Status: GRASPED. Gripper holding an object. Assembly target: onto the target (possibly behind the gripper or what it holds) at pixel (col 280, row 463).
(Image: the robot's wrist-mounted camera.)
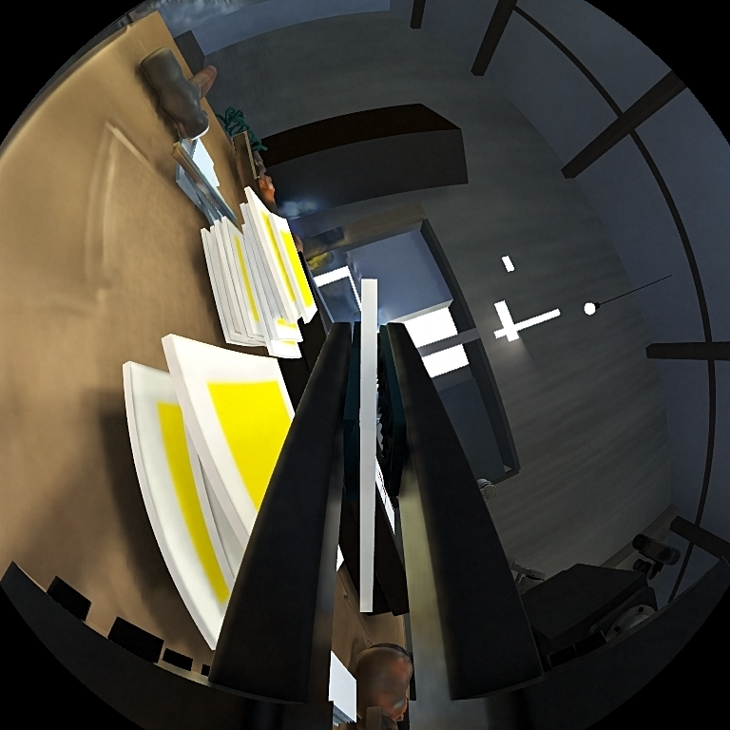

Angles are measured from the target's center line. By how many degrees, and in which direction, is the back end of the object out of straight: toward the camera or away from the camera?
5°, away from the camera
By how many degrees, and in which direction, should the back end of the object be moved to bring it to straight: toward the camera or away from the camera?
5°, toward the camera
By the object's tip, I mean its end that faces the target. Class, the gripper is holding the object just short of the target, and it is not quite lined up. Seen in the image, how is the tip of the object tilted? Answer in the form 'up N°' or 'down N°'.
up 19°
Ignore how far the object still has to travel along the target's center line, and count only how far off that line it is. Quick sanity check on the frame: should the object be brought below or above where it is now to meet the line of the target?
Below
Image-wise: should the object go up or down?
Down
